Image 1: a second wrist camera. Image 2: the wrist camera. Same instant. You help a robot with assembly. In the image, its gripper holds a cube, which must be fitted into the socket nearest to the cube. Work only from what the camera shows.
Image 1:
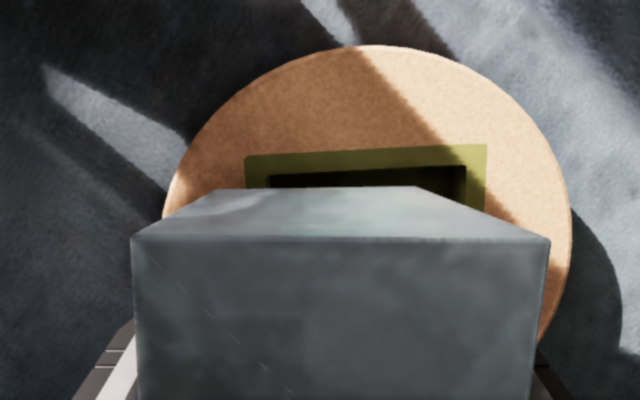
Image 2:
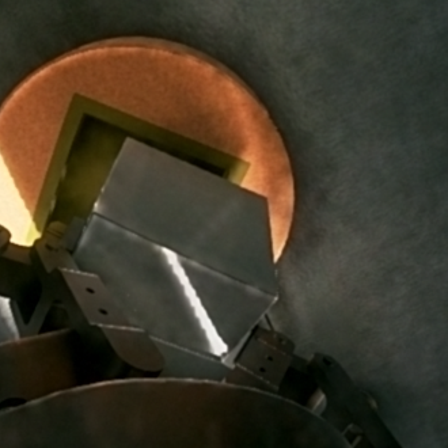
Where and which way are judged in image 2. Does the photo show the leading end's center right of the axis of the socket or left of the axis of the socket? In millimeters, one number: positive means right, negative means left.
20.0
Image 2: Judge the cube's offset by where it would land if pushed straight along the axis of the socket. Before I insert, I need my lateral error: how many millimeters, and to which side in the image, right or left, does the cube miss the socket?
20.0 mm, right
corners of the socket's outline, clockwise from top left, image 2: (83, 111), (230, 171), (170, 290), (40, 238)
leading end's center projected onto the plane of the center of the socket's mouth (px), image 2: (168, 220)
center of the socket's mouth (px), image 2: (129, 208)
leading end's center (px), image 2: (167, 228)
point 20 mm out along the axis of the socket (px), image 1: (378, 288)
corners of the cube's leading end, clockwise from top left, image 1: (214, 188), (416, 185), (409, 367), (226, 371)
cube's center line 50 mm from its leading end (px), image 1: (319, 375)
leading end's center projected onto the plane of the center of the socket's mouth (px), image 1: (316, 272)
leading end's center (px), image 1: (317, 282)
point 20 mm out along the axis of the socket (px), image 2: (122, 227)
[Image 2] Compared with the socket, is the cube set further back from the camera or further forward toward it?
Further back
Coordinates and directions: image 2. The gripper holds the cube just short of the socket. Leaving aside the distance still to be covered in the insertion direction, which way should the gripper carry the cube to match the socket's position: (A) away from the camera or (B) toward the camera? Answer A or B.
B
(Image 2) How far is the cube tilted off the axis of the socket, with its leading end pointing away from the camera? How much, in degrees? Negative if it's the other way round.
-1
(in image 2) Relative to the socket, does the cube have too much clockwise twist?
Yes.
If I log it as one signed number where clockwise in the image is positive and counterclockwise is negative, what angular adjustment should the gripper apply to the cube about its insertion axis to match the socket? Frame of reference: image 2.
-2°
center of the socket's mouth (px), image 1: (368, 265)
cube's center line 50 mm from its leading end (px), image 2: (157, 294)
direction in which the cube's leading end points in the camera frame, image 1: [-0.02, -0.18, 0.98]
